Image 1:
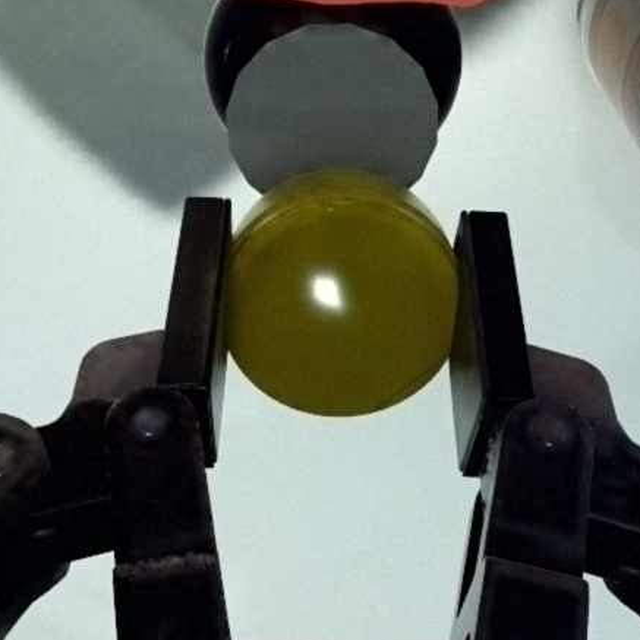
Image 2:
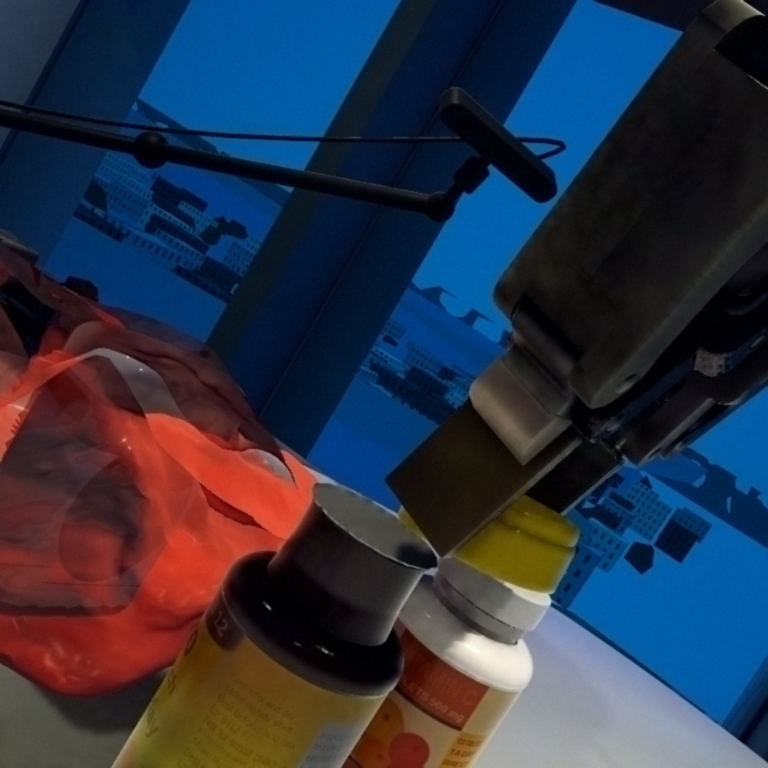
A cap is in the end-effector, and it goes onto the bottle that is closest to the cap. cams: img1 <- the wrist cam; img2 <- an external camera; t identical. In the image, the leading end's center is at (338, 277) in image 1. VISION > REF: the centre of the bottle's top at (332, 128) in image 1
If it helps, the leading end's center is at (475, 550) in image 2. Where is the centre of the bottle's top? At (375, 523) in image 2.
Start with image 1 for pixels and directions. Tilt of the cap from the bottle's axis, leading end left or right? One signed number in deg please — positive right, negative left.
-1
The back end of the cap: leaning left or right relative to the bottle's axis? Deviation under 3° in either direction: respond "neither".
neither
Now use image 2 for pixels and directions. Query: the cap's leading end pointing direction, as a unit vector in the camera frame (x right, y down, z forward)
[-0.42, 0.91, 0.03]
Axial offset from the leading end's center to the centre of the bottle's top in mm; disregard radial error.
9.4 mm
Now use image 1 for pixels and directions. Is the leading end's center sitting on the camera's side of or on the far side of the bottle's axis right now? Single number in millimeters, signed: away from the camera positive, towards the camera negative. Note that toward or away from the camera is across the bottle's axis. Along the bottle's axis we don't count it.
24.0
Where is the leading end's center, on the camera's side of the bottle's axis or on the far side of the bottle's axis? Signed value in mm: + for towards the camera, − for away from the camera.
-24.0
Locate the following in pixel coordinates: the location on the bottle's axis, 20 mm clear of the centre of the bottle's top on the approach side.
(332, 182)
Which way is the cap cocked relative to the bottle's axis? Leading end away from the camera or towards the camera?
Away
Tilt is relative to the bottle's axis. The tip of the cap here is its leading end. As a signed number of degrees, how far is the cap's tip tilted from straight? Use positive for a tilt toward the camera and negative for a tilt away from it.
-8°
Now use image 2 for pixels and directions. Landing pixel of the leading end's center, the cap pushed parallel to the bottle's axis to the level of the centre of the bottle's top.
(453, 583)
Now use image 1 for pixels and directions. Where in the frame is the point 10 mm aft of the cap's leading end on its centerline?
(340, 302)
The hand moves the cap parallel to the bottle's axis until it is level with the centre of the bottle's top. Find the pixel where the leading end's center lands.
(338, 249)
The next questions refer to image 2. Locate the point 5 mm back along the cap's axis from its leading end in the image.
(484, 531)
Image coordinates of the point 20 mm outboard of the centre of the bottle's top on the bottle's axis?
(417, 455)
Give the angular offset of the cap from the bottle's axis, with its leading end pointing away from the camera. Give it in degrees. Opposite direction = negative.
-4
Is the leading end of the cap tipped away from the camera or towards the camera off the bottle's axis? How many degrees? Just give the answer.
4° towards
